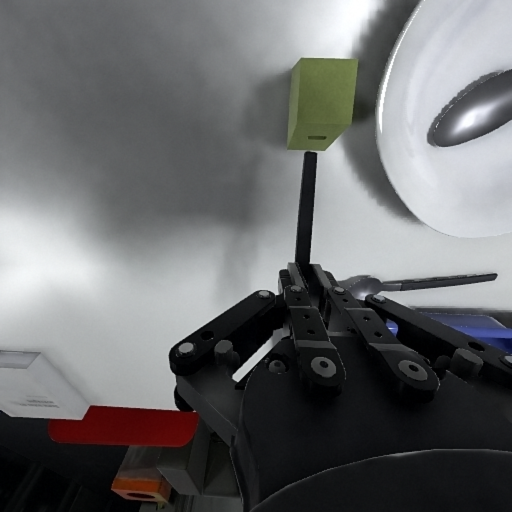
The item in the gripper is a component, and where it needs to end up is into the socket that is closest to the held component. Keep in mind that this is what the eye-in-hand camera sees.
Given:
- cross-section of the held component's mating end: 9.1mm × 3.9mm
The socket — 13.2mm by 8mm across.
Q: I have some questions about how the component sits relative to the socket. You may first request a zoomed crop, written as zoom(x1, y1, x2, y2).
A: zoom(250, 110, 350, 210)
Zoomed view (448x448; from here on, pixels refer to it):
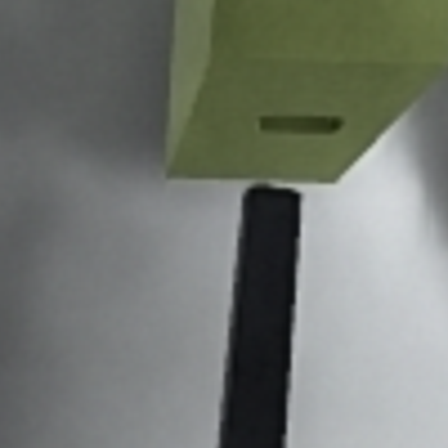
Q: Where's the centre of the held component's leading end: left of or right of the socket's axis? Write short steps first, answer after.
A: Leading end at (273, 186), socket at (299, 124)
Gap along the axis ≈ 11.8 mm
Pushed straight in, it lands at (280, 99)
Its miss has a component of 21.0 px left
Scale that way ≈ 6.86 px/mm
Offset = 21.0 / 6.86 = 3.1 mm
So: left
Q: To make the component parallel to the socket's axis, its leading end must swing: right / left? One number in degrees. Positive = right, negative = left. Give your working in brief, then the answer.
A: Leading end at (273, 186)
30 mm back along its center line: (256, 396)
If it were straight, that would be at (257, 396)
The difference has a component of 0.9 px left
At about 6.68 px/mm, that's 0.9 / 6.68 = 0.1 mm
Its tail end leans asin(0.1 / 30) = 0° that way
So: 0
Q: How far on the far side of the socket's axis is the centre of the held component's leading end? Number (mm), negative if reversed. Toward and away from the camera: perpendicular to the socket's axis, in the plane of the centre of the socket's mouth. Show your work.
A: Leading end at (273, 186), socket at (299, 124)
Gap along the axis ≈ 11.8 mm
Pushed straight in, it lands at (280, 99)
Its miss has a component of 25.1 px toward the camera
Scale that way ≈ 2.3 px/mm
Offset = 25.1 / 2.3 = 10.9 mm
So: -10.9
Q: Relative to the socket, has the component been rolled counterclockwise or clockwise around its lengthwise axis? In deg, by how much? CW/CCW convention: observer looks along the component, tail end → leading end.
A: Unclear from this view: somewhere between 38 degrees clockwise and 4 degrees clockwise. A closer look or another angle would help.
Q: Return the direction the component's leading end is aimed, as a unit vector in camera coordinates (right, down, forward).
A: [0.04, -0.98, -0.19]
